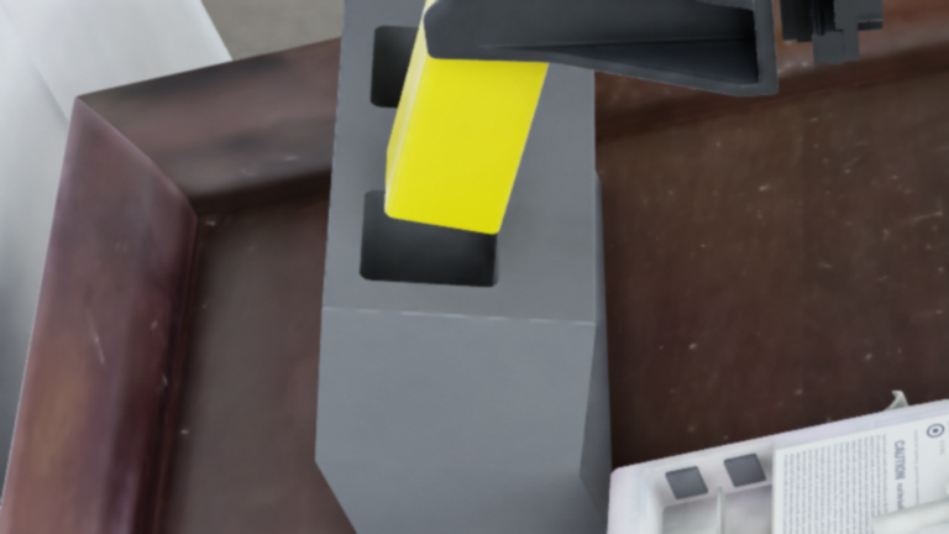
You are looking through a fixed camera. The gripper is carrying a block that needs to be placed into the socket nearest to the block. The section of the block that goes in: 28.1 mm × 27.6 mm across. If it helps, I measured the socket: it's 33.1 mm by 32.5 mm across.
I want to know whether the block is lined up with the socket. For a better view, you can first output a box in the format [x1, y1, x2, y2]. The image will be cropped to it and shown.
[310, 0, 650, 340]
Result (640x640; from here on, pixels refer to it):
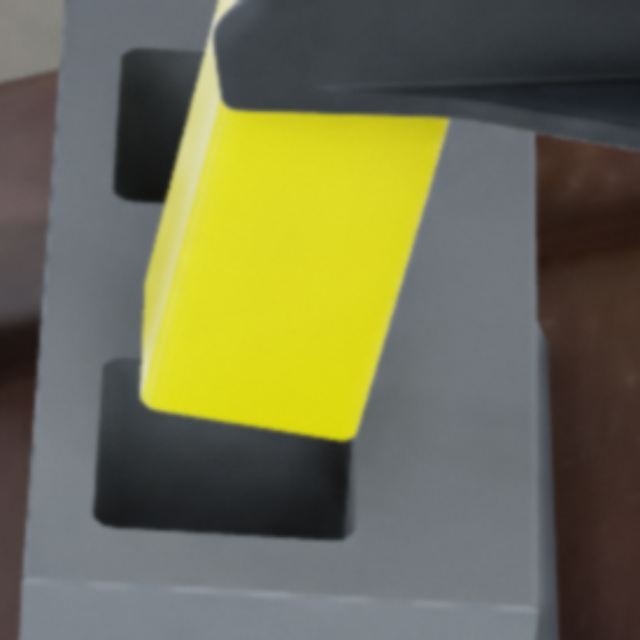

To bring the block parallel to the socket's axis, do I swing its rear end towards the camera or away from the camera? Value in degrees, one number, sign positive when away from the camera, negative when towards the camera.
-3

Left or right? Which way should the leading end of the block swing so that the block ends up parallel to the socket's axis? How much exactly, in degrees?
Right, 8°

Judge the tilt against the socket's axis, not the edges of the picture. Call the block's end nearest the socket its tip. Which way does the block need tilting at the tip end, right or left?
Right

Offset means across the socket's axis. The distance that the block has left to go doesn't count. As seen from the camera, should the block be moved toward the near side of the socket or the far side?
near

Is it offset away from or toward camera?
Away

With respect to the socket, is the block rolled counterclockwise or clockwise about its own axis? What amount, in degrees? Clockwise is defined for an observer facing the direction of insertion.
0°

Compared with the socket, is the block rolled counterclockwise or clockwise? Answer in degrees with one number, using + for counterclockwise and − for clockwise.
0

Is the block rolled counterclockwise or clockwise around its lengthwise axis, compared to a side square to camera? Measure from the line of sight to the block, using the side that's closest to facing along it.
Counterclockwise
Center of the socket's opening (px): (226, 448)
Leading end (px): (249, 359)
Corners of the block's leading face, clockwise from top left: (144, 274), (356, 310), (355, 446), (138, 410)
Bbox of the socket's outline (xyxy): [91, 356, 358, 541]
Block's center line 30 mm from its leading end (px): (297, 173)
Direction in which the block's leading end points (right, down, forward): [-0.20, 0.75, 0.63]
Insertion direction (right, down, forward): [-0.06, 0.74, 0.67]

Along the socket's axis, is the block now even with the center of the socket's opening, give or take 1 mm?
No
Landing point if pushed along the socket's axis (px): (242, 444)
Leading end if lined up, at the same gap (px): (232, 363)
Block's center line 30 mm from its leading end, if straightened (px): (262, 176)
